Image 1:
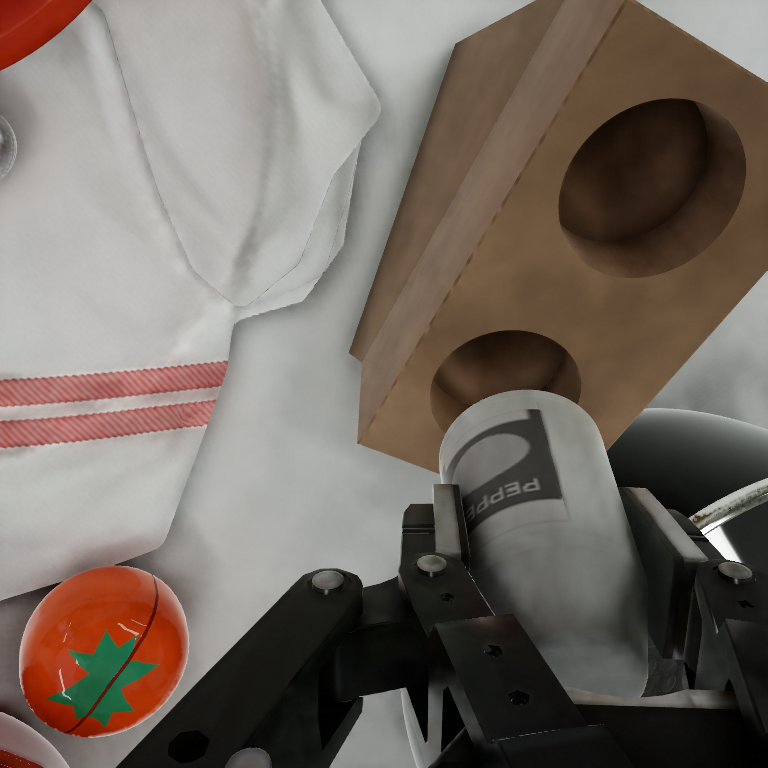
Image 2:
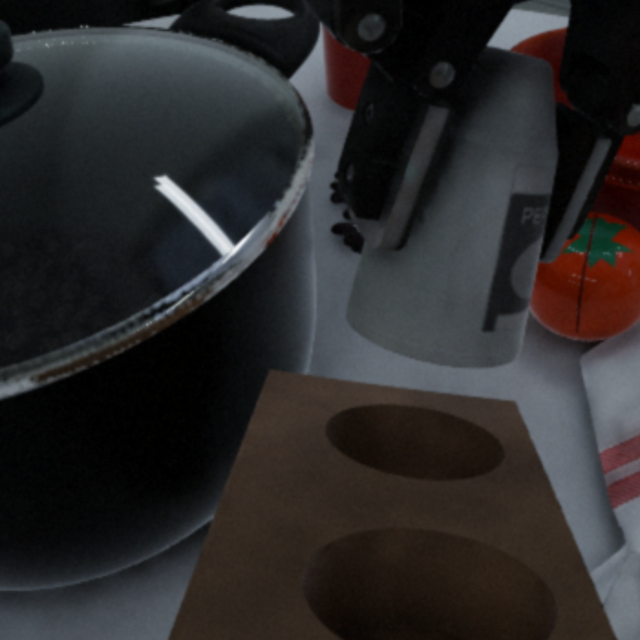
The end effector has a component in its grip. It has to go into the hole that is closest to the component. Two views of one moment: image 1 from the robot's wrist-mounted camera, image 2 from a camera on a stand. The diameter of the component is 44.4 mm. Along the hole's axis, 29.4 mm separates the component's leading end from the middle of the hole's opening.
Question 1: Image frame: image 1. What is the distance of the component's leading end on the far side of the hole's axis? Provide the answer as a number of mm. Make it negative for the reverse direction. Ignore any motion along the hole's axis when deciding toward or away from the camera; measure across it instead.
+0.1

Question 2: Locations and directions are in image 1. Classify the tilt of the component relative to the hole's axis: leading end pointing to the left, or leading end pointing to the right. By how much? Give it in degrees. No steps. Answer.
0 degrees

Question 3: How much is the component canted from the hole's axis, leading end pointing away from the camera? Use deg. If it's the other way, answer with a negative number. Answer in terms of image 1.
+5
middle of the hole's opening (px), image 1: [504, 395]
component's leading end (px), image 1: [519, 458]
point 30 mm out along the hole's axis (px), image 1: [520, 459]
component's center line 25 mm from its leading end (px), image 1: [534, 520]
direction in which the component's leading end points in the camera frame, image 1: [0.04, -0.51, 0.86]
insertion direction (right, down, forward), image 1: [0.01, -0.57, 0.82]
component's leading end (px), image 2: [433, 331]
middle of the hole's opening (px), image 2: [415, 439]
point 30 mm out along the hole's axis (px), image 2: [433, 329]
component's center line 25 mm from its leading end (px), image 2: [455, 236]
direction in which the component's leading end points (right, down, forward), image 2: [-0.20, 0.96, 0.17]
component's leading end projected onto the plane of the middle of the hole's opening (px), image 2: [415, 438]
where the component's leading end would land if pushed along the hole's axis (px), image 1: [504, 395]

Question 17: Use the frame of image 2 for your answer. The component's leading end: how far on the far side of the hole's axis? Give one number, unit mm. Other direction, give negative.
+0.1

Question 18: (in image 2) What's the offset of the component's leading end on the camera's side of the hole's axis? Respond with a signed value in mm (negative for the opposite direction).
-0.1
